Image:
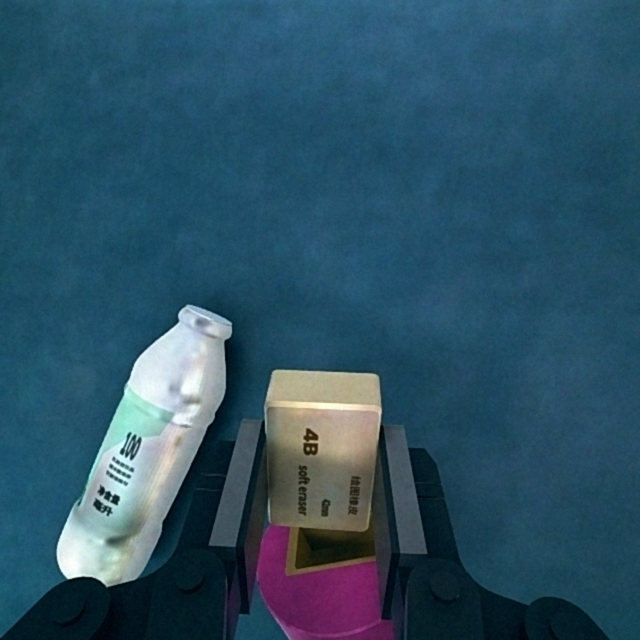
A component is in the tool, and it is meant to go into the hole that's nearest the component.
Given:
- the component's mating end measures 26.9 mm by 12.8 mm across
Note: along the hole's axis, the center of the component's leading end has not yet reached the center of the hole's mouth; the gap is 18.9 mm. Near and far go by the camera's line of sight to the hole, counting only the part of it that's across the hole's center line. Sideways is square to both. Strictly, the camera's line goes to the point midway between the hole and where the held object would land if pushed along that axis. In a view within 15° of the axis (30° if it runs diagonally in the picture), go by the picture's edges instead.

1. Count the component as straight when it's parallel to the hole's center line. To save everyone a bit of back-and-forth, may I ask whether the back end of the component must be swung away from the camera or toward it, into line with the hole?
Away
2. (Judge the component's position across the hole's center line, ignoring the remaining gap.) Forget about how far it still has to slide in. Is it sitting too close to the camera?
Yes
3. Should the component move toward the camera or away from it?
away
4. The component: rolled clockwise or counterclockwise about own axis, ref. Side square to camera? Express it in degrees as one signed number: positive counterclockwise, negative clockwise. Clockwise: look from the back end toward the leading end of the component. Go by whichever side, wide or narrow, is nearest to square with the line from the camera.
-2.4
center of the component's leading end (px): (319, 511)
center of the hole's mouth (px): (341, 539)
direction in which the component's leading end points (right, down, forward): [-0.01, 0.86, 0.51]
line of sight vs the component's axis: 38.4°
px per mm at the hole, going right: 3.3
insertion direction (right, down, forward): [0.34, 0.83, 0.45]
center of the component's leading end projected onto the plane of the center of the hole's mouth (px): (341, 552)
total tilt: 20.3°
